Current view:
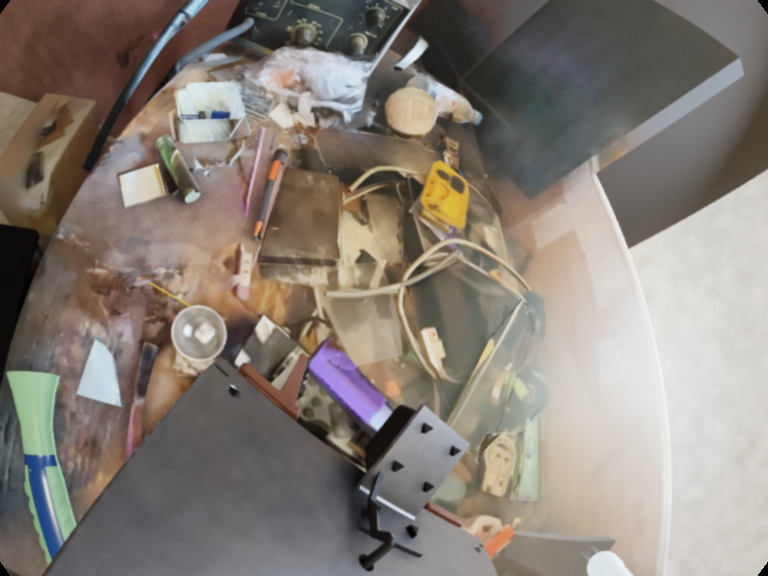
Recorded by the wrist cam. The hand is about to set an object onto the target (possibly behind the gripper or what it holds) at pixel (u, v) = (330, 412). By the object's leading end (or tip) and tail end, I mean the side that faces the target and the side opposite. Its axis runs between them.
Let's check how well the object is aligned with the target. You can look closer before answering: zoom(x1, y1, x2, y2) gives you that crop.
zoom(100, 200, 460, 560)
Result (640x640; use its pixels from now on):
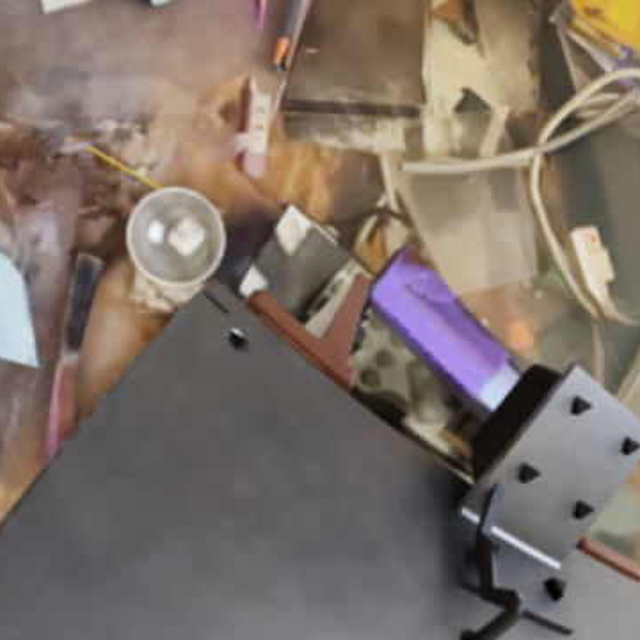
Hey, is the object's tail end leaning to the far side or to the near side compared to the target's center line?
Far side
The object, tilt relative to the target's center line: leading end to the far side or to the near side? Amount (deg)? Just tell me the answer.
6° to the near side
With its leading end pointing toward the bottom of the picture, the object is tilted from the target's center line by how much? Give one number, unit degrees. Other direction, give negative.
0
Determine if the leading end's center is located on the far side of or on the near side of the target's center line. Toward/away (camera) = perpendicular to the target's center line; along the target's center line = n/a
Far side
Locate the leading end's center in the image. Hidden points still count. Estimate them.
[443, 343]
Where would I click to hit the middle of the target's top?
[410, 377]
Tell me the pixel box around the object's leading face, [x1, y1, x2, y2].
[355, 251, 519, 429]
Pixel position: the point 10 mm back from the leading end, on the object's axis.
[459, 339]
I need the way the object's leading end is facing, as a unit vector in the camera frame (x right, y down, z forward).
[-0.62, 0.37, 0.69]
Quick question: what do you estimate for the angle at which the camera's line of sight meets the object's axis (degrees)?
33
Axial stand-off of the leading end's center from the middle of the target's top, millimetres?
24.2 mm
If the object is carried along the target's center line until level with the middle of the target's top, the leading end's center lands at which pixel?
[414, 349]
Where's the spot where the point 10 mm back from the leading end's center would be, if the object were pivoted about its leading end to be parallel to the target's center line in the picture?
[457, 340]
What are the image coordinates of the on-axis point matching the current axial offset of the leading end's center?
[438, 374]
